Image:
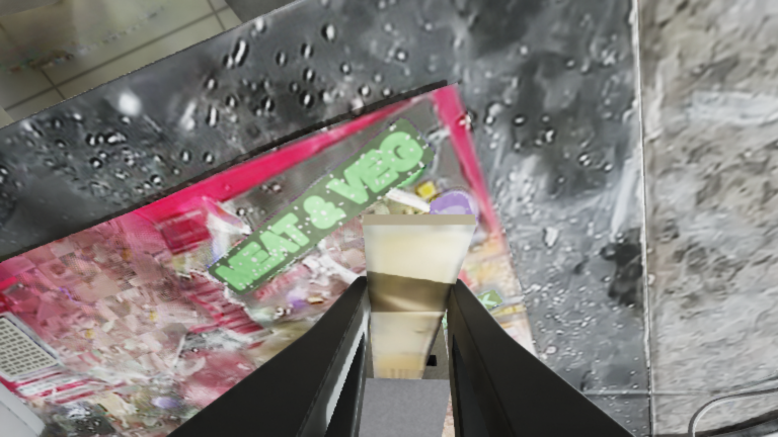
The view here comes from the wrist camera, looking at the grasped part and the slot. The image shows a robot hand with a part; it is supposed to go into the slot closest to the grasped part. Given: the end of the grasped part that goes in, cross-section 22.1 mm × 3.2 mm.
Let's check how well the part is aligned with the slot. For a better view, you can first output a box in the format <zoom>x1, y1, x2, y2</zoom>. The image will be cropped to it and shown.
<zoom>240, 157, 520, 437</zoom>
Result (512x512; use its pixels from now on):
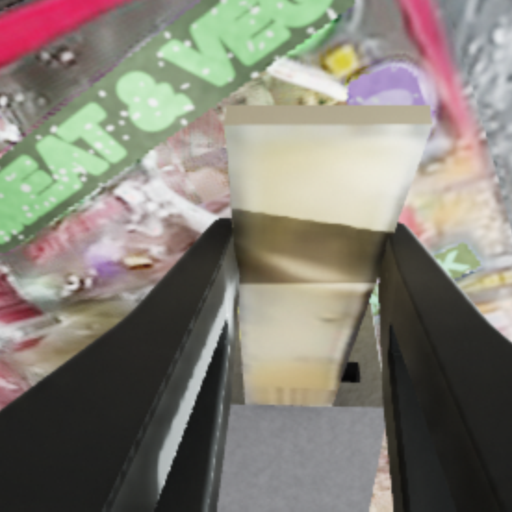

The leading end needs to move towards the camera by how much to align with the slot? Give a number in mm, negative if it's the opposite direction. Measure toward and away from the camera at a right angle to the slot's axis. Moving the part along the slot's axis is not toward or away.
-11.1

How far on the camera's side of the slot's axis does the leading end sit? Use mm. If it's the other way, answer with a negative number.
11.1

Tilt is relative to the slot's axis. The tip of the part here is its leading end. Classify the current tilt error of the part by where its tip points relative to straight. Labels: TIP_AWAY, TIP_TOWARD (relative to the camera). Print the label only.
TIP_AWAY

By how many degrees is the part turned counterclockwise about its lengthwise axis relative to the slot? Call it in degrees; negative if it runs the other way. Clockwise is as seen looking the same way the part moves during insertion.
-1
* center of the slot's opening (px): (311, 371)
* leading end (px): (288, 399)
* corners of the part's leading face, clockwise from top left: (245, 391), (331, 394), (332, 407), (244, 405)
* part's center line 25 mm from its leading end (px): (291, 373)
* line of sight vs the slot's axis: 40°
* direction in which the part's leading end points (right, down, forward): [-0.01, 0.56, 0.83]
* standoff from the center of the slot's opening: 1.7 mm
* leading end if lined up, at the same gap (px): (312, 366)
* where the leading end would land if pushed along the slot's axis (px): (288, 404)
